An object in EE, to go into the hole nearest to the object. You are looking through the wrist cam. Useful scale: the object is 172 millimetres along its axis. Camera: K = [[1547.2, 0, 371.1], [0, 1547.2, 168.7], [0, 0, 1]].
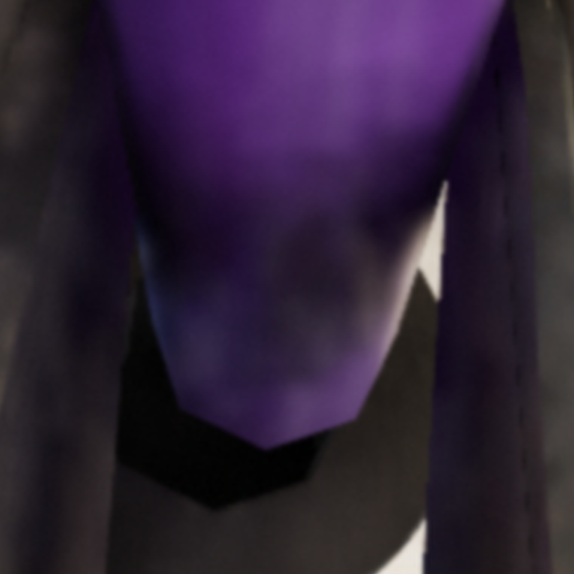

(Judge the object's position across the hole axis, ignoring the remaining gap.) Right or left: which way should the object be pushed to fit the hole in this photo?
It should be pushed to the left.
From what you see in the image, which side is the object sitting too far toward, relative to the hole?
The right
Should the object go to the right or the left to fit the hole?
It should go to the left.
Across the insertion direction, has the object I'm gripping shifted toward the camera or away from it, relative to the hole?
It has shifted away from the camera.
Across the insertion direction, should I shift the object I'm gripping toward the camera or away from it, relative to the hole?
I should shift it toward the camera.
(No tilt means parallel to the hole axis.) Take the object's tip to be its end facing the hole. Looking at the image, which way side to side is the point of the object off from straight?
Right
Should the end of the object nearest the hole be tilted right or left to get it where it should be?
left
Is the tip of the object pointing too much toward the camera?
No
